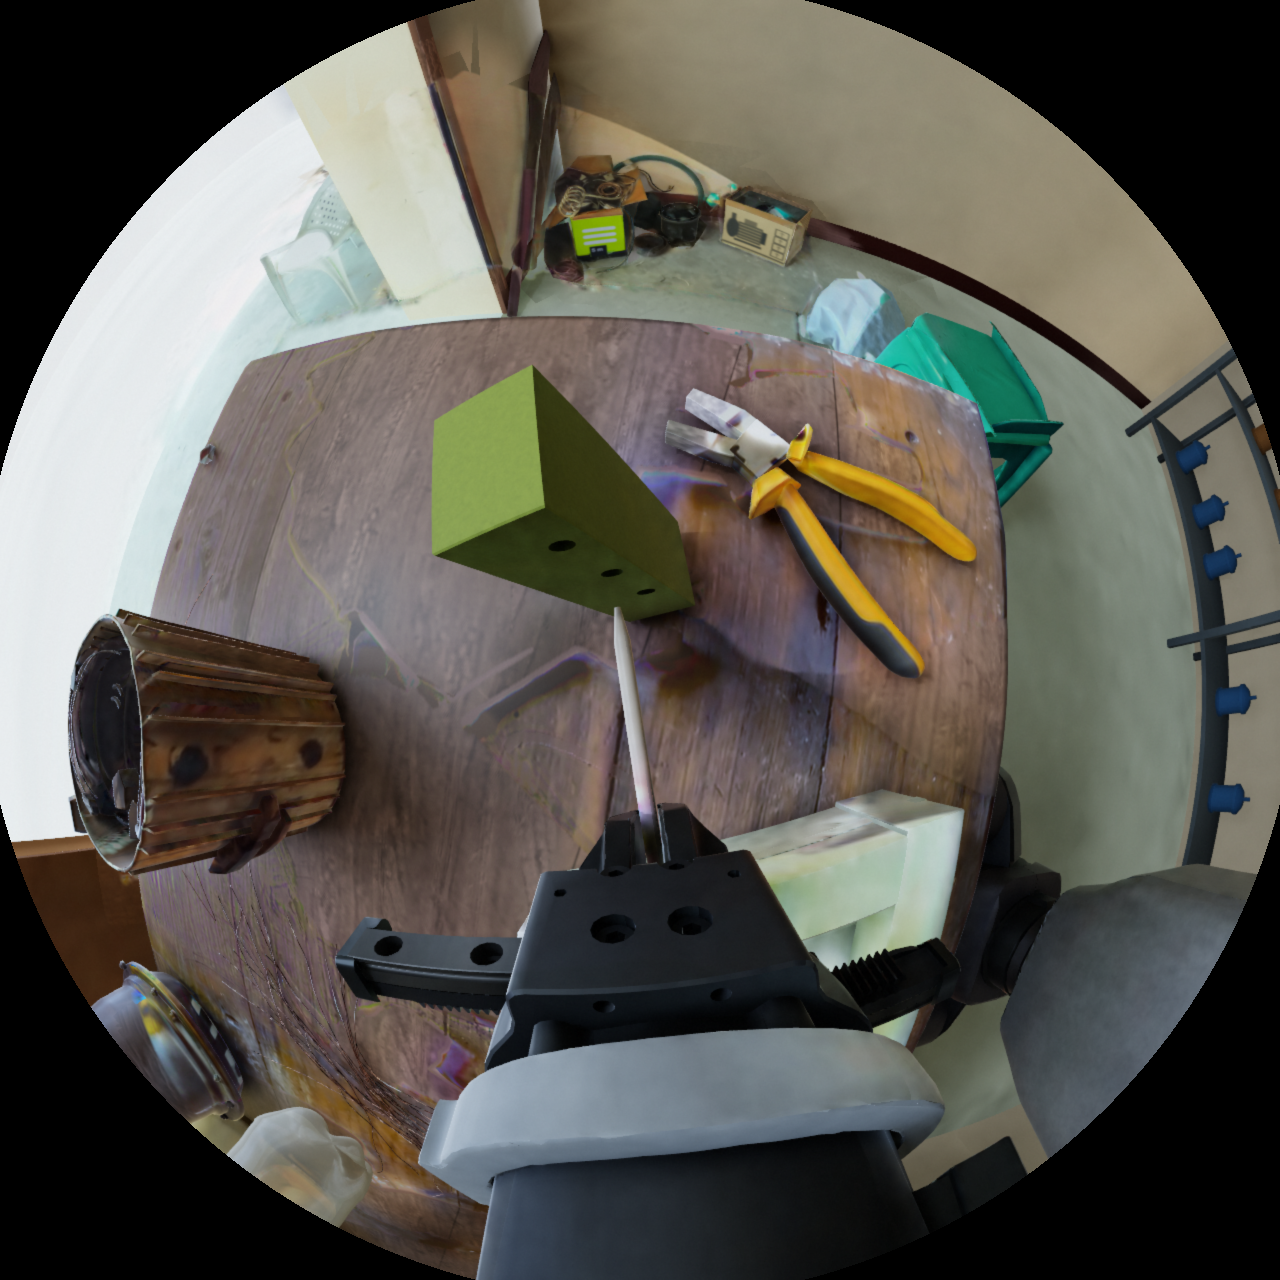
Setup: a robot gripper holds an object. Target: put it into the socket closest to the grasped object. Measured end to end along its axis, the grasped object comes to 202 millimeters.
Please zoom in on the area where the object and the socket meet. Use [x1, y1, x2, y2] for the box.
[540, 540, 670, 670]
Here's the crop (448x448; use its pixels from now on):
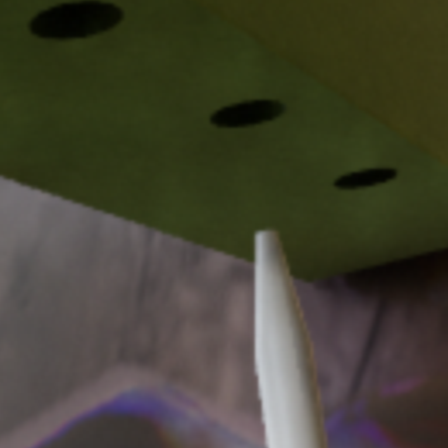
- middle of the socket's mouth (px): (248, 113)
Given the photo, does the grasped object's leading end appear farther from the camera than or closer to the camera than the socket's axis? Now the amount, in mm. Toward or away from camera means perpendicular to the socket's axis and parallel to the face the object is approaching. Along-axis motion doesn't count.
farther, 1.6 mm
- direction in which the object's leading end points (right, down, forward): [-0.16, -0.96, 0.24]
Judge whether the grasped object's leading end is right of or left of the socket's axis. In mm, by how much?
left, 0.1 mm
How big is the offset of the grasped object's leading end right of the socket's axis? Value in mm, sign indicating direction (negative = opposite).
-0.1
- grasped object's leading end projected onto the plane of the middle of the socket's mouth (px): (247, 119)
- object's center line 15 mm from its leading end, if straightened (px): (291, 382)
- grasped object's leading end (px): (266, 233)
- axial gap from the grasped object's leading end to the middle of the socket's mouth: 11.9 mm
